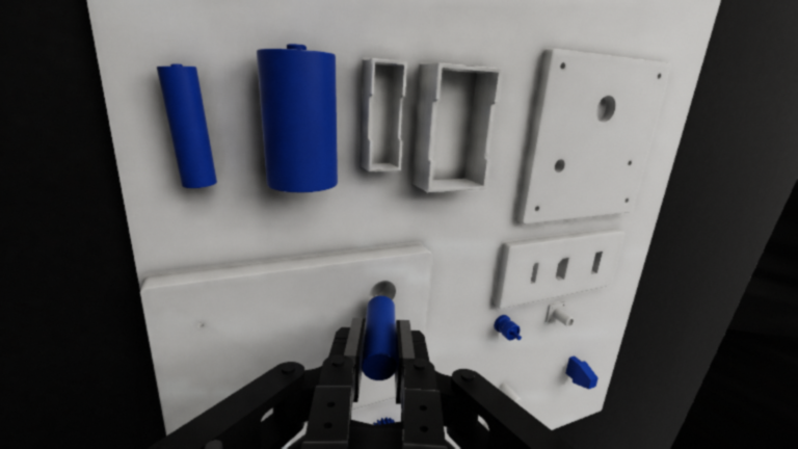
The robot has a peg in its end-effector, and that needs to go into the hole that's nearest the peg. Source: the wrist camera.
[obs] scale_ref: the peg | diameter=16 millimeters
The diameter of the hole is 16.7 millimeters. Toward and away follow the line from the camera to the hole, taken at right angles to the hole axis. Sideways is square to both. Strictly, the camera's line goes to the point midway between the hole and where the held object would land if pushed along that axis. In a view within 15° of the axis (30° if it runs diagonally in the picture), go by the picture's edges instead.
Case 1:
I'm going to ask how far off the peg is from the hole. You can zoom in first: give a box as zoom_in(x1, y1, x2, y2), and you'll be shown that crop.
zoom_in(320, 250, 470, 400)
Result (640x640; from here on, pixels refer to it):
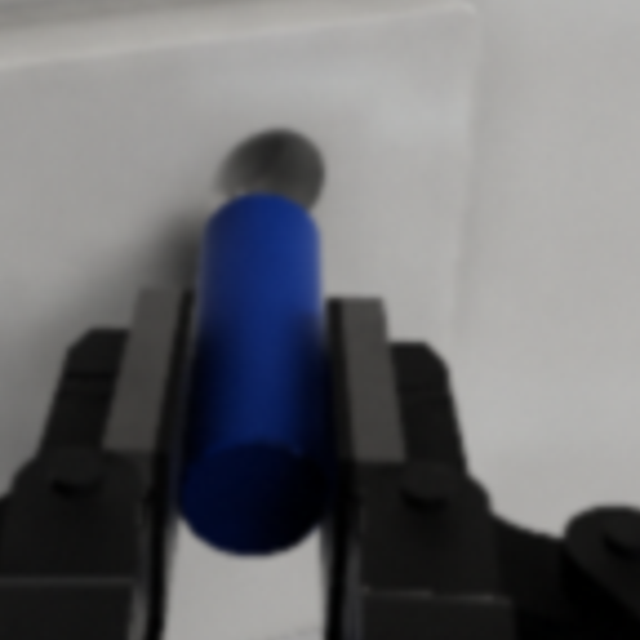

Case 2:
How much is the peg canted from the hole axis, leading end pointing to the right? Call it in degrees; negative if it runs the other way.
+19

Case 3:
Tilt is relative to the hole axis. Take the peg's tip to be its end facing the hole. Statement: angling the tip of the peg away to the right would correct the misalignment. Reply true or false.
false

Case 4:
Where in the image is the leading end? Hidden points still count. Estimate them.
(261, 243)

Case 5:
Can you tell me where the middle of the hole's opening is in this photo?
(267, 186)

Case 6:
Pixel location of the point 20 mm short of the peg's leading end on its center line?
(258, 334)

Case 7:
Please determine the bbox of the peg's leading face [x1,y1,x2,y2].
[201, 191, 321, 294]

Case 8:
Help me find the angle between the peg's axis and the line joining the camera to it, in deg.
33

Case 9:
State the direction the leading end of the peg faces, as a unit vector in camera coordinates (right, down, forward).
[-0.03, -0.36, 0.93]

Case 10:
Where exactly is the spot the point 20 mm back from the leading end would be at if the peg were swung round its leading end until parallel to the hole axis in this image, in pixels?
(320, 325)

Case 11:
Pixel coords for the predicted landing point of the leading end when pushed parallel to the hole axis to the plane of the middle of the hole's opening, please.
(240, 214)
